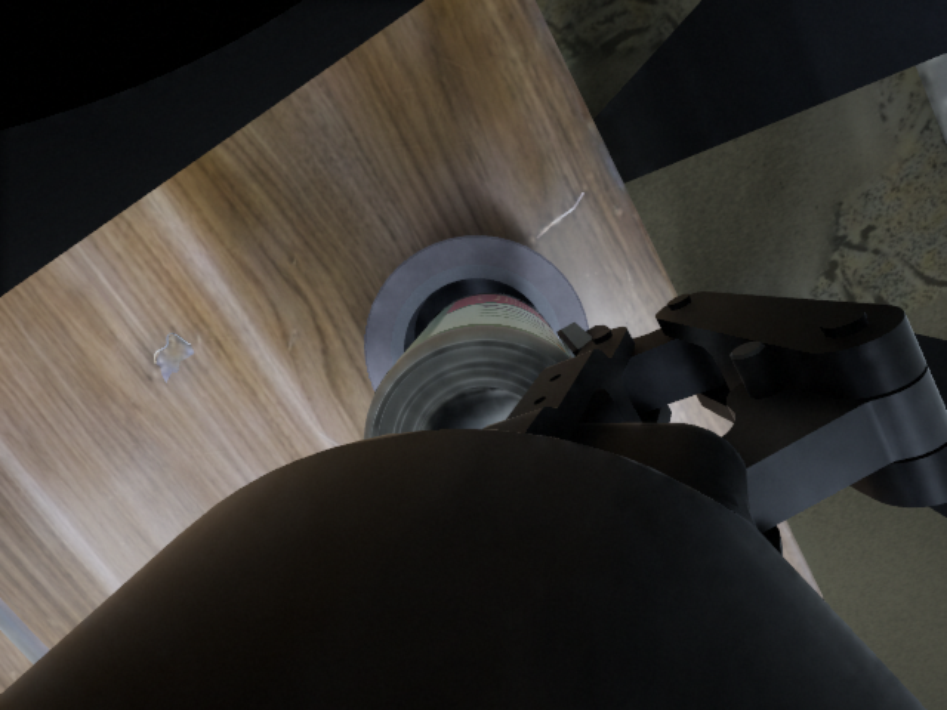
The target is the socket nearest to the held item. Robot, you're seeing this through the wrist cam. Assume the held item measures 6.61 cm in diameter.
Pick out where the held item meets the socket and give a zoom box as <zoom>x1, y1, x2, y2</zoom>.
<zoom>410, 190, 720, 500</zoom>
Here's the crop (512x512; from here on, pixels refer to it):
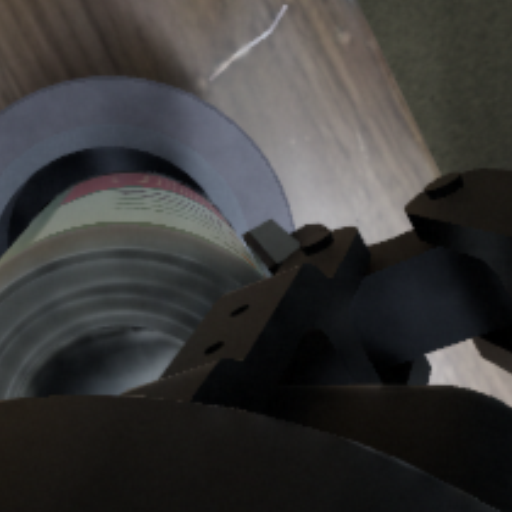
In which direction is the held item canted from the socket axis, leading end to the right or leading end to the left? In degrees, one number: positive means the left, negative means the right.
-1.1
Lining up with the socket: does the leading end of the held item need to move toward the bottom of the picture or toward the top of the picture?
Up
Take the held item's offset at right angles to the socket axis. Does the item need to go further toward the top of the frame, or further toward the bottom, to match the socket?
Further toward the top
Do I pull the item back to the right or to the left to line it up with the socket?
left
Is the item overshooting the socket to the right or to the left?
right
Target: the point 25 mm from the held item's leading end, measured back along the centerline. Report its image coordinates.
[128, 311]
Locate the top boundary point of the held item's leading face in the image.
[130, 169]
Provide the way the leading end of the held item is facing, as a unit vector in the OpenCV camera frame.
[0.04, -0.21, 0.98]
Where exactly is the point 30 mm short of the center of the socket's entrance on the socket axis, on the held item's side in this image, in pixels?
[108, 295]
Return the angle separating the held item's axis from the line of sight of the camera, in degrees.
13.0
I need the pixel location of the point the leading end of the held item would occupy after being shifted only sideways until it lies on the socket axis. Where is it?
[110, 269]
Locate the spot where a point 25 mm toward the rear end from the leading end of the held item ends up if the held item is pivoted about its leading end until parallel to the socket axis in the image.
[130, 313]
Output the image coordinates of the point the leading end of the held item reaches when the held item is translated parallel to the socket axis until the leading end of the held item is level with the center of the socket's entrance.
[129, 286]
